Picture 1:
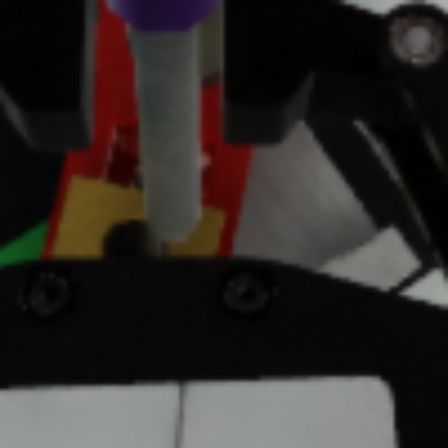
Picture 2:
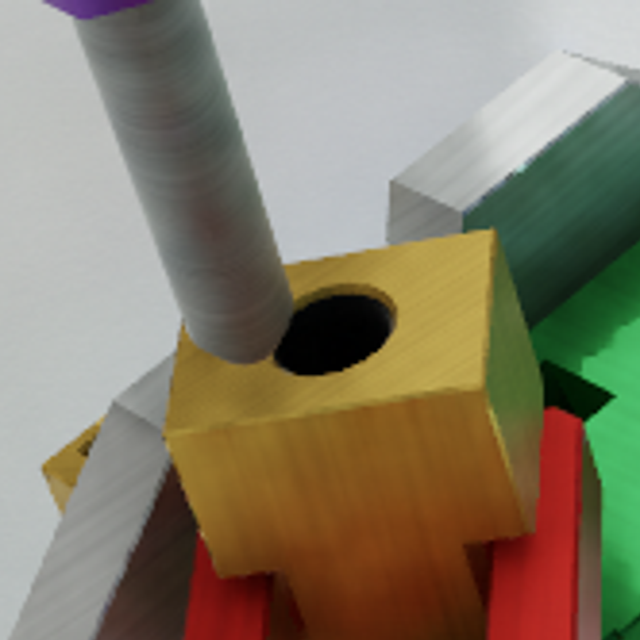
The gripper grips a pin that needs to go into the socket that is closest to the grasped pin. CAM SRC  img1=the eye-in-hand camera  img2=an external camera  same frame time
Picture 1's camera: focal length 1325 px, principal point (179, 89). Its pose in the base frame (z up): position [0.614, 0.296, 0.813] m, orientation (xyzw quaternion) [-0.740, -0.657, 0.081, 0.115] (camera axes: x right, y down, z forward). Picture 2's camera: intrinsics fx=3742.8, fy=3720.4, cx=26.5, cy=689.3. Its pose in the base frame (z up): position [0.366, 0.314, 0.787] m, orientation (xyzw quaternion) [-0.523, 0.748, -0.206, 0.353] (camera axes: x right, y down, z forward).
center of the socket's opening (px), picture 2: (330, 330)
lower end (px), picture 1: (173, 229)
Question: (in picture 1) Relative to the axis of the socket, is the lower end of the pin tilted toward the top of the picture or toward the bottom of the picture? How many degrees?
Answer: down, 22.0°
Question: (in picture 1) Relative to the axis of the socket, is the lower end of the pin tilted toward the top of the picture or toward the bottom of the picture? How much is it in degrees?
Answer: down, 22.0°
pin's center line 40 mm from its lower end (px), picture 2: (145, 34)
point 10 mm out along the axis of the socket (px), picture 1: (134, 238)
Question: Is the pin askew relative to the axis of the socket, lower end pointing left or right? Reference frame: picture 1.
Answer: right
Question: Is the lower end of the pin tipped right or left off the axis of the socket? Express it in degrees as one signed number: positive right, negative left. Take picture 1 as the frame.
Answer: 2.7
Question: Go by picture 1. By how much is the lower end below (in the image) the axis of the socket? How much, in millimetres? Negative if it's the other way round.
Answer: -2.5
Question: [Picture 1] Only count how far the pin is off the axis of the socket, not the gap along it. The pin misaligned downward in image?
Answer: No
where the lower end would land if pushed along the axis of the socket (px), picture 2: (261, 373)
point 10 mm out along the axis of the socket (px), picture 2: (293, 226)
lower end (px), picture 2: (247, 335)
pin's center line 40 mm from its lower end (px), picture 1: (166, 57)
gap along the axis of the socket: 3.7 mm
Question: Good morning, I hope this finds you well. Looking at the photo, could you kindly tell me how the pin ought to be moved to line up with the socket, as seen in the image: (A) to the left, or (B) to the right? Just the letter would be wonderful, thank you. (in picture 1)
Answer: A
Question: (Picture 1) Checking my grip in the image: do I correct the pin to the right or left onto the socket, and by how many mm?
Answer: Left, 5.6 mm
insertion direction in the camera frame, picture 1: [-0.03, 0.28, 0.96]
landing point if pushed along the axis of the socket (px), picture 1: (172, 233)
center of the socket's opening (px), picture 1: (134, 250)
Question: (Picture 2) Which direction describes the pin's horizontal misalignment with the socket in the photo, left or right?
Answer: Left
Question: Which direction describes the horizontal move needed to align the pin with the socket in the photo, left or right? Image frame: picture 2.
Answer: Right
